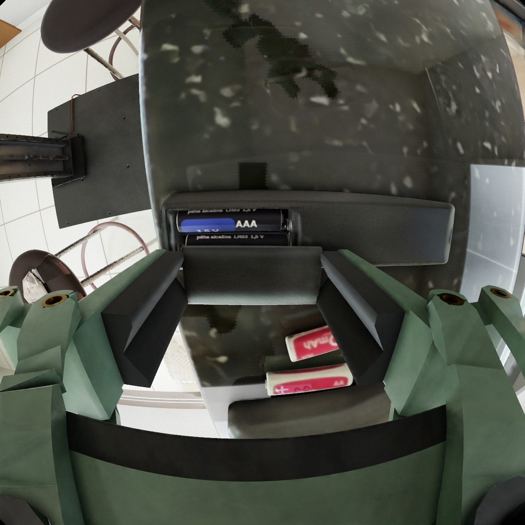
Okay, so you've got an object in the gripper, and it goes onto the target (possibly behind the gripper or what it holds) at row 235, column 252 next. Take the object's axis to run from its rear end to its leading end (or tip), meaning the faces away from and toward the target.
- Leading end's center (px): [252, 275]
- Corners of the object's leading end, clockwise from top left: [183, 245], [320, 246], [315, 302], [188, 302]
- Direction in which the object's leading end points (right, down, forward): [-0.04, -0.30, 0.95]
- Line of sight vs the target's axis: 12.0°
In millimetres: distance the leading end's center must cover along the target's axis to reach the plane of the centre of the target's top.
Unclear from nearly end-on: probably 4 to 15 mm. A side view would settle it.
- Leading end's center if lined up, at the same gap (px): [252, 238]
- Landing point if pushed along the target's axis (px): [252, 270]
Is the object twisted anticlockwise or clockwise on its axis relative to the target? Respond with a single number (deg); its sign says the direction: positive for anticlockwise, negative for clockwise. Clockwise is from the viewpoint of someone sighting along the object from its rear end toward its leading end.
-0.9
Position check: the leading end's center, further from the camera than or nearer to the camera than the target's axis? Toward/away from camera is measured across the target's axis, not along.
Further
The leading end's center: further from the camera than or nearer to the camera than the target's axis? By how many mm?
14.8 mm further
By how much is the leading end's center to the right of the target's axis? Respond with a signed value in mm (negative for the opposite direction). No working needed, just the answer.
-0.5
